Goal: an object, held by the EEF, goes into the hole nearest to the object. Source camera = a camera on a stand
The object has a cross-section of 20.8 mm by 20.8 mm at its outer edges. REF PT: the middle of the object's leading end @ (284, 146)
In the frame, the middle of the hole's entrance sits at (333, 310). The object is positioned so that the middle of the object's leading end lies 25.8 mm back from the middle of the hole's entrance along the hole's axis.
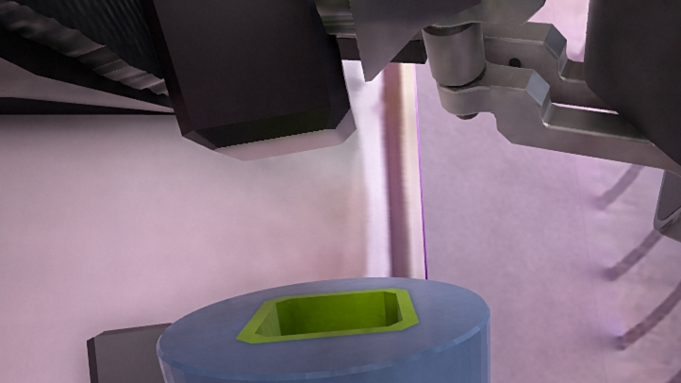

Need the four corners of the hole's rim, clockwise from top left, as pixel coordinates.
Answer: (277, 299), (395, 290), (404, 324), (250, 338)

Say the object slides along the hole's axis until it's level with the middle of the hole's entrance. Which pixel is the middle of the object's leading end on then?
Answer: (310, 319)

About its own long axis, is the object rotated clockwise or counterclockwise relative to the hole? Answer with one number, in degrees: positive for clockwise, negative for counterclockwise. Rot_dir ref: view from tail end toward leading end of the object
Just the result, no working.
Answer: 1

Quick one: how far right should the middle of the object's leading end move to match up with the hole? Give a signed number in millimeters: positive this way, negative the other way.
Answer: 4.0

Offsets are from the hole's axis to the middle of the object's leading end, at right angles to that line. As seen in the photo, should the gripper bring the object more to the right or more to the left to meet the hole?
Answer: It should bring it more to the right.

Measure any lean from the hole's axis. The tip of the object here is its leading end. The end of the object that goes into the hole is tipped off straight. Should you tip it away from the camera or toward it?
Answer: away

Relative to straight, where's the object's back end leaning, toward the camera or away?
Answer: It's leaning away from the camera.

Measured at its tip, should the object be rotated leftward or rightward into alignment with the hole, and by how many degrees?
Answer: Leftward, 7°

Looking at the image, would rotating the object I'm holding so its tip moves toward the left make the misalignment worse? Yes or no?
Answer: No

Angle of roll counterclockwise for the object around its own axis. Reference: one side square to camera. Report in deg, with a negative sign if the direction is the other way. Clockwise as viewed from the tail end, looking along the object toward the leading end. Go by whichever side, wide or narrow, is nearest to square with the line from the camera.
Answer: -9

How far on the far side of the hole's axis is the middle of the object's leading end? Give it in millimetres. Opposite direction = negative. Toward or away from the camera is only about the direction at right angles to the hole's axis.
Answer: -3.7

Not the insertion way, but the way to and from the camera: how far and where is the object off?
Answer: 3.7 mm too close to the camera

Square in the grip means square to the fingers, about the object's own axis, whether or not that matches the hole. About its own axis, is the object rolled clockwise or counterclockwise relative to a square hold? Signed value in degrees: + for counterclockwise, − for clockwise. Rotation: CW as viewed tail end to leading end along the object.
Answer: 1

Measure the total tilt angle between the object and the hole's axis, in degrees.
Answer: 8 degrees
